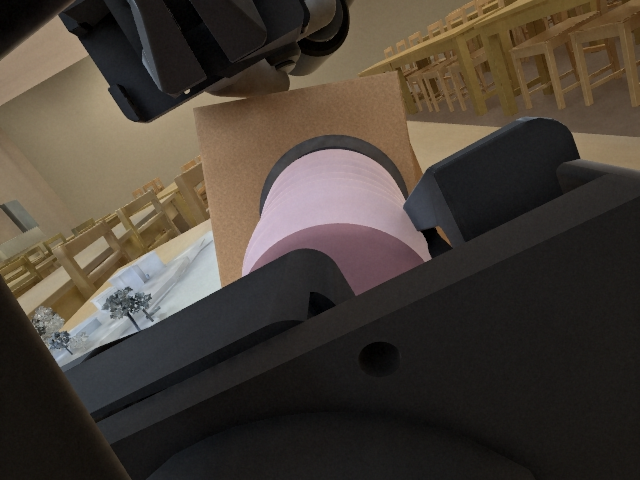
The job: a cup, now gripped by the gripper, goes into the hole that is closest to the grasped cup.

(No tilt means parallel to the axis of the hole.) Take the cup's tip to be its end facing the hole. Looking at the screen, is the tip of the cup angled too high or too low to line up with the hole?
Too high

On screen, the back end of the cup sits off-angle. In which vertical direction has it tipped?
Down

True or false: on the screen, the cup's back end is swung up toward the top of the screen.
False

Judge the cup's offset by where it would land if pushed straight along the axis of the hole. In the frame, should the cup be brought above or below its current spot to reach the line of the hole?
Above

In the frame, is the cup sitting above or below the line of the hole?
Below

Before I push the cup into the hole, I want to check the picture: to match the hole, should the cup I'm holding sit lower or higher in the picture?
higher
